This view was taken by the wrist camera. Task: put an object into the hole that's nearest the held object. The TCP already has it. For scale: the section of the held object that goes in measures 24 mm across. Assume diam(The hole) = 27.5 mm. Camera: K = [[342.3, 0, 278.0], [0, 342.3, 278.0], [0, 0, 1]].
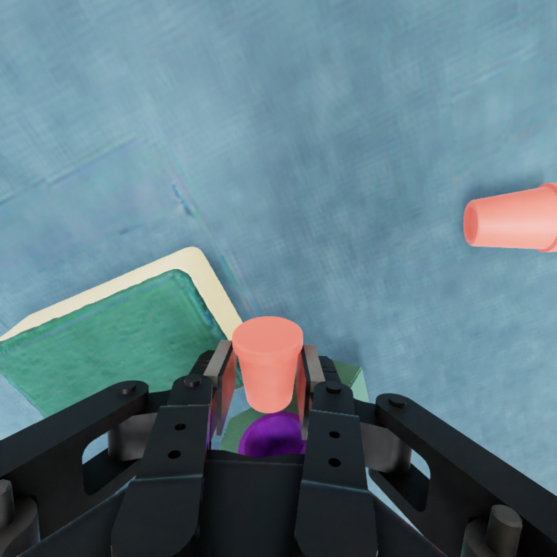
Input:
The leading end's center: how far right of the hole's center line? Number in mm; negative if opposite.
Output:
5.0
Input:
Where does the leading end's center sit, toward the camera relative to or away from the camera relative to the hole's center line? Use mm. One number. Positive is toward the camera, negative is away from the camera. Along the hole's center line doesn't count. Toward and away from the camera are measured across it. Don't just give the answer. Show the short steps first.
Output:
Leading end at (269, 397), hole at (274, 441)
Gap along the axis ≈ 14.2 mm
Pushed straight in, it lands at (277, 419)
Its miss has a component of 18.5 px away from the camera
Scale that way ≈ 1.74 px/mm
Offset = 18.5 / 1.74 = 10.6 mm
=> -10.6
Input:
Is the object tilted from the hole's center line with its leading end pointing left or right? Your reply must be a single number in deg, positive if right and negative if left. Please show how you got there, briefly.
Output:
Leading end at (269, 397)
30 mm back along its center line: (267, 340)
If it were straight, that would be at (249, 344)
The difference has a component of 18.0 px right
At about 2.42 px/mm, that's 18.0 / 2.42 = 7.4 mm
Its rear end leans asin(7.4 / 30) = 14° that way, so its leading end points left
=> -14
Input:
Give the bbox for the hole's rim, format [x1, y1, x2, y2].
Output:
[244, 416, 304, 471]
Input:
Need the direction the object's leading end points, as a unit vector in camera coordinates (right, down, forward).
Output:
[0.01, 0.92, 0.40]
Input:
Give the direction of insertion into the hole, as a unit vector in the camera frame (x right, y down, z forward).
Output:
[0.26, 0.87, 0.41]
